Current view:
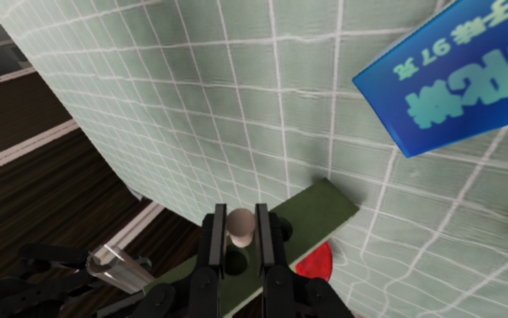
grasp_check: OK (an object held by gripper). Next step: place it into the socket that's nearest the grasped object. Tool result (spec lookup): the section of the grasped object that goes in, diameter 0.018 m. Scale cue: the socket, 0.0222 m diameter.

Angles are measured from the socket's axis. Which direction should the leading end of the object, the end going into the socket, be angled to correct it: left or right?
left
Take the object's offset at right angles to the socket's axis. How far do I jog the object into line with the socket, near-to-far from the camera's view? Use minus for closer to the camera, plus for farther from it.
-12.3 mm
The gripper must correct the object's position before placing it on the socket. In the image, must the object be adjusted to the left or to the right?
To the left
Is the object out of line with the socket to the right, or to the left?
right
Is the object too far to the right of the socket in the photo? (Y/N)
Y
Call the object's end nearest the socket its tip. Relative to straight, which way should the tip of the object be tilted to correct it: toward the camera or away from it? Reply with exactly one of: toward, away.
toward
